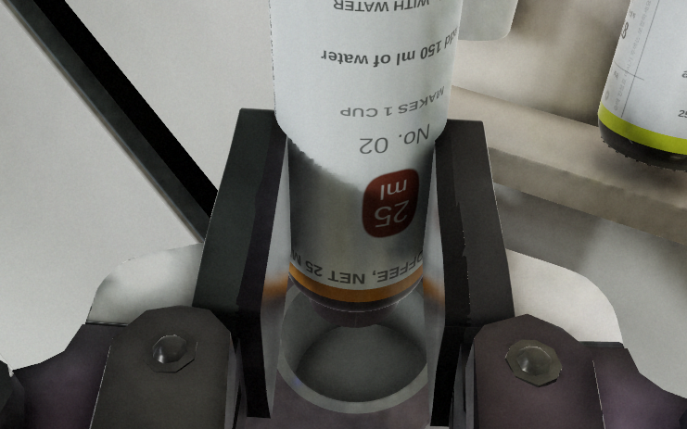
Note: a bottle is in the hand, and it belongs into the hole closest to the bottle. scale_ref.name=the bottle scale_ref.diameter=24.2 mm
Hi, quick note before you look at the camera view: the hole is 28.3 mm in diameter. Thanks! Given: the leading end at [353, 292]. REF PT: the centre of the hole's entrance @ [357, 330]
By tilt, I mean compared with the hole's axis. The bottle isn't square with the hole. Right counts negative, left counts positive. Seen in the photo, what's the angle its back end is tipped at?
-5°
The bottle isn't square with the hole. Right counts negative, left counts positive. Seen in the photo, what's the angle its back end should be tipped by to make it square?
5°
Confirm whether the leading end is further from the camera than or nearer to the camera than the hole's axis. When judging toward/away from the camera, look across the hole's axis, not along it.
further
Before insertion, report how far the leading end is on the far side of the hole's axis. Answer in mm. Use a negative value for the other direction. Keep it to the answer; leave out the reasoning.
2
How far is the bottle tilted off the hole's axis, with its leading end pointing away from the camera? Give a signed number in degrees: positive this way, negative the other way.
-9
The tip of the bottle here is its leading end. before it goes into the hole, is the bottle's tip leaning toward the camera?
yes
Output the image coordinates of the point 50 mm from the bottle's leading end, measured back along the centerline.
[363, 30]
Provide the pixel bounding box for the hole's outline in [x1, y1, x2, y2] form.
[281, 267, 434, 402]
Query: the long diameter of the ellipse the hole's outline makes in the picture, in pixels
153 px
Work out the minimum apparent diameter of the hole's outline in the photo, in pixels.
134 px
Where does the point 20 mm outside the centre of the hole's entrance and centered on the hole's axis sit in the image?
[352, 268]
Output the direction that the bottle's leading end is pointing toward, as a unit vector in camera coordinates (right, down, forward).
[-0.02, 0.75, 0.66]
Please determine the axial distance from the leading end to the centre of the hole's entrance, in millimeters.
10 mm
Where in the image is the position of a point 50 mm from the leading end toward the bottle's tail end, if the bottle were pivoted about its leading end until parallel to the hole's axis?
[335, 67]
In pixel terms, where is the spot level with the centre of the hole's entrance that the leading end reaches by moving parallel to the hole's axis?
[356, 322]
